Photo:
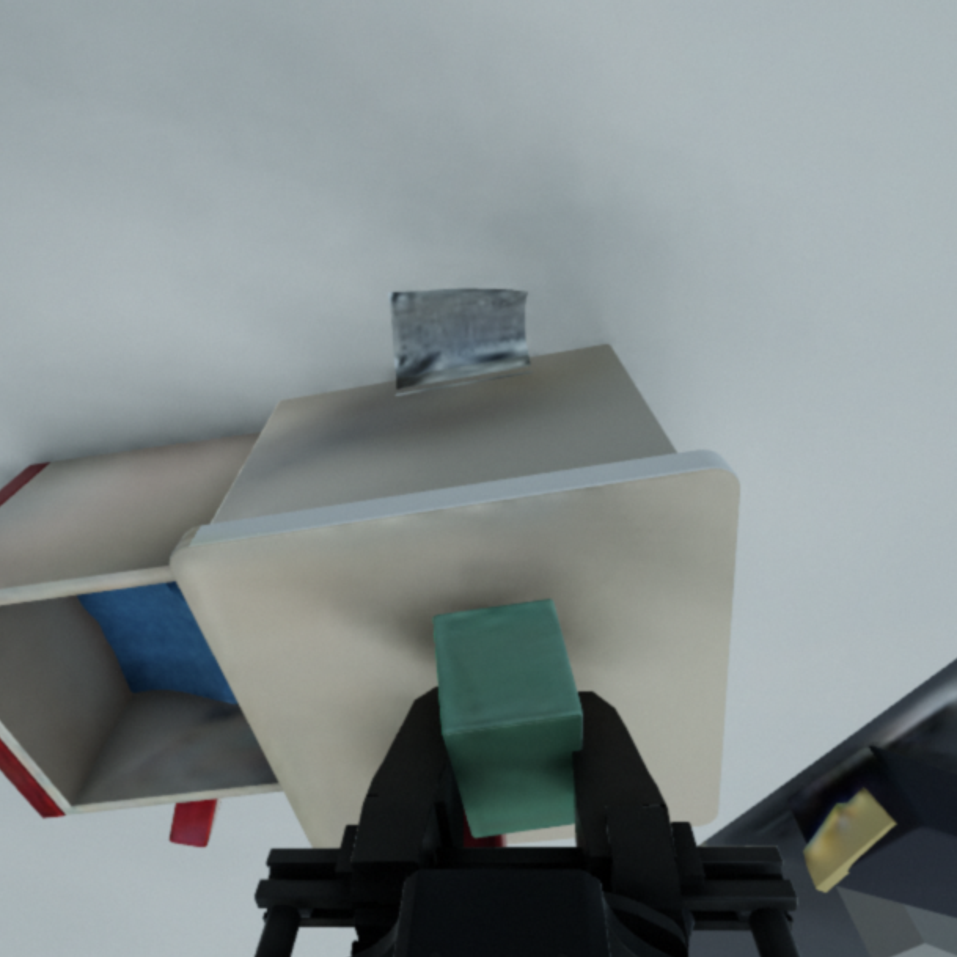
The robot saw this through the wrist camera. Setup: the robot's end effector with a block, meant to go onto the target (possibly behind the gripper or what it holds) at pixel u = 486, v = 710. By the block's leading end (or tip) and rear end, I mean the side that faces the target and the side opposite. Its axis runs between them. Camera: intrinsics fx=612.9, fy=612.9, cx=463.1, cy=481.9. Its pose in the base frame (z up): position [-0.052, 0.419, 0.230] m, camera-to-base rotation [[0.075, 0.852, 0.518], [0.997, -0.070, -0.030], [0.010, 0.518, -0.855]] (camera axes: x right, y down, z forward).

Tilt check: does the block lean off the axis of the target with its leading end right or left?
Left
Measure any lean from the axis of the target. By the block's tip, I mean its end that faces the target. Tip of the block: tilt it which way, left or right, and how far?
4° to the right
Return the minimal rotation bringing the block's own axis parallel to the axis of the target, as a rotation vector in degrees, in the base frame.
[4, -10, 0]
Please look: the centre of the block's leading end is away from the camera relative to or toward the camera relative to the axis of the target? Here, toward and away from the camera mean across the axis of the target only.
Toward
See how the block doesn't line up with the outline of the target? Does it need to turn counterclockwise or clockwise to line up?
counterclockwise
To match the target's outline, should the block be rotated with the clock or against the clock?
against
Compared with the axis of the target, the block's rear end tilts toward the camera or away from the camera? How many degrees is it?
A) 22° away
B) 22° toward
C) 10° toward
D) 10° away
D
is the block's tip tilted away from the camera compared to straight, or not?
no
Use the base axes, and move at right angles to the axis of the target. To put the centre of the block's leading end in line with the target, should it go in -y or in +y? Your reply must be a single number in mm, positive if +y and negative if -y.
-5.2
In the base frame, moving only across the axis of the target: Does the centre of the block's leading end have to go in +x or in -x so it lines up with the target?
+x
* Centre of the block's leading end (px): [501, 670]
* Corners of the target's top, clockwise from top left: [151, 544], [756, 462], [717, 826], [319, 864]
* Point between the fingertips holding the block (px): [514, 721]
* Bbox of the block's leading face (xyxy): [431, 594, 556, 730]
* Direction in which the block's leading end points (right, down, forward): [-0.09, -0.65, 0.76]
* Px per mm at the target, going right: 3.2
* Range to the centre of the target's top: 20.2 cm
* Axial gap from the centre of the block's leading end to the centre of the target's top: 9.2 mm
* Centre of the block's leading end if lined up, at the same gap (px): [487, 736]
